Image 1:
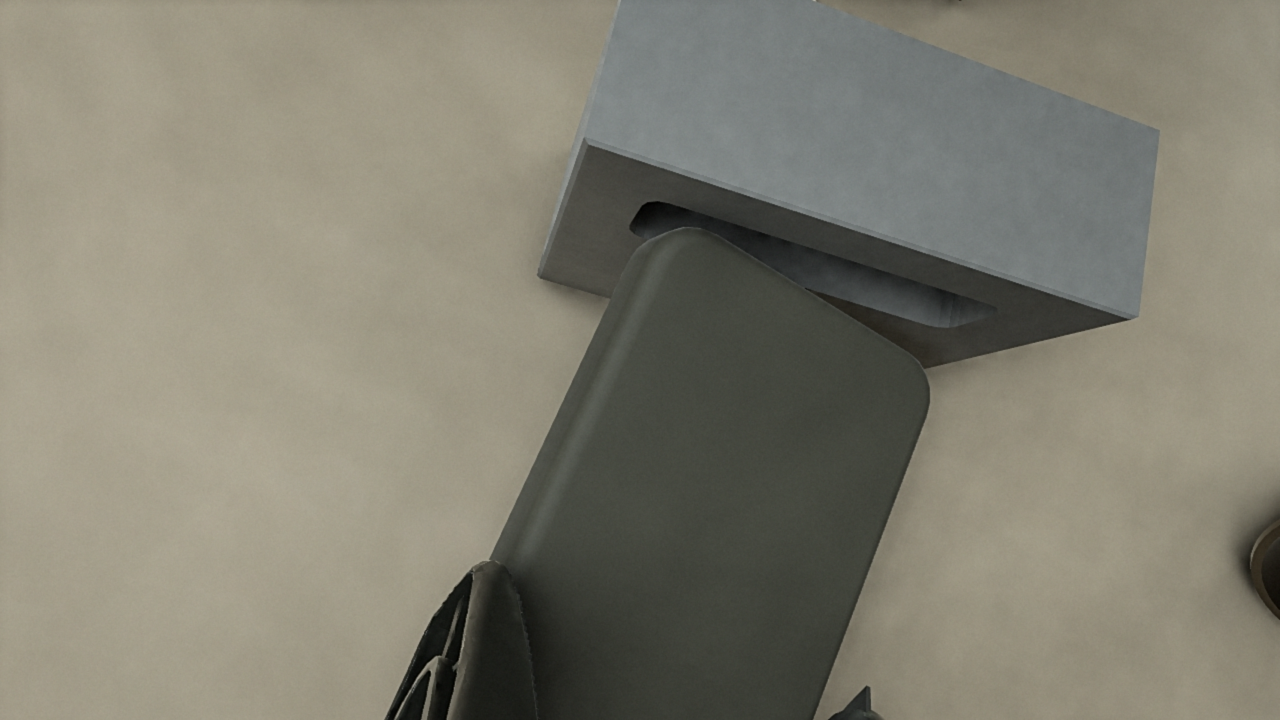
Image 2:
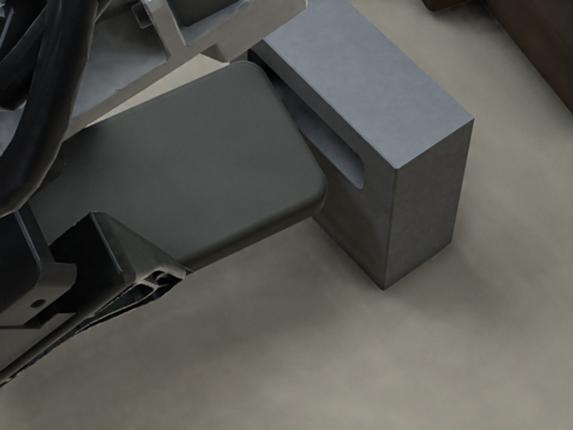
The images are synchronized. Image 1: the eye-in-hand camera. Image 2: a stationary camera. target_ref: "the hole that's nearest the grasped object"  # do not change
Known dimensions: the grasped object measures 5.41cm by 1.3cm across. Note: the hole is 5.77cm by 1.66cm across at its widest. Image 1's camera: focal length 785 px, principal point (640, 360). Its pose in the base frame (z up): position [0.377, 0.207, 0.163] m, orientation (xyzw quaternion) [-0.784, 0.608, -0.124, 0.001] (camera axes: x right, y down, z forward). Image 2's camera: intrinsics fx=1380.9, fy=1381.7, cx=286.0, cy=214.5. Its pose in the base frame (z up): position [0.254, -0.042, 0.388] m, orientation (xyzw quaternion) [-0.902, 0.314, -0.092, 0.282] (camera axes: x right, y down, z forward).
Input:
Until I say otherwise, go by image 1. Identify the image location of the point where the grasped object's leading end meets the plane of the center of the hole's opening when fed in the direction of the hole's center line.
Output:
(805, 274)
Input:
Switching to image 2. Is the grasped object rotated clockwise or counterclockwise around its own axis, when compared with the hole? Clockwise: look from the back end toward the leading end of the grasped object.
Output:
clockwise
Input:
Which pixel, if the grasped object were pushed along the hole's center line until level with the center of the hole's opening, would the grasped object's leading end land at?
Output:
(304, 122)
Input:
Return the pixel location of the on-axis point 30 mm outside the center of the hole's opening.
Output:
(226, 166)
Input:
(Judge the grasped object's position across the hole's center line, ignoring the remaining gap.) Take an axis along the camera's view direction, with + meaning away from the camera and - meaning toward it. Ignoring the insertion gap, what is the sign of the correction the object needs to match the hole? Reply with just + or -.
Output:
-
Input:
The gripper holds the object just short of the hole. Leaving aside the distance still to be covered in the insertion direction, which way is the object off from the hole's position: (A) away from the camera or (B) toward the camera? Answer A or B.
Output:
A
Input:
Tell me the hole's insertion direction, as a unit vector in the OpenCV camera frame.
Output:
[0.79, -0.51, 0.34]
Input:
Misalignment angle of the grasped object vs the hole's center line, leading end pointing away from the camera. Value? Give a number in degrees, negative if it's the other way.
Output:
-7.5
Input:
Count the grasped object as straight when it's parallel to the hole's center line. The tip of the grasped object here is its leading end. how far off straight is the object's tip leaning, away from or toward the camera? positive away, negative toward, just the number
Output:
-7.5°
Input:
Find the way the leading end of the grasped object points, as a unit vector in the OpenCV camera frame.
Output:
[0.88, -0.41, 0.22]
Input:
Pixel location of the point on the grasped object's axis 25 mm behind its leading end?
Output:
(222, 161)
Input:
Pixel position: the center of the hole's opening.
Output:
(304, 117)
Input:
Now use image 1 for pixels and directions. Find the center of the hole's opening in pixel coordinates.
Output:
(811, 270)
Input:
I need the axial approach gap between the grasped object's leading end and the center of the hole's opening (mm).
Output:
3.9
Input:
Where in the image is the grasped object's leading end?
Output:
(800, 297)
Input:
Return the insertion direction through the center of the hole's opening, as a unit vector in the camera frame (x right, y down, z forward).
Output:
[0.23, -0.95, 0.19]
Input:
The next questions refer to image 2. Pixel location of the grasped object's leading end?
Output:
(294, 128)
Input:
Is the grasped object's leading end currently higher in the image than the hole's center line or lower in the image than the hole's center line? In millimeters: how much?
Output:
1.3 mm lower
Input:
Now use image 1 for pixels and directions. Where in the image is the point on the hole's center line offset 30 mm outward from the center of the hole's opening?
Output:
(773, 459)
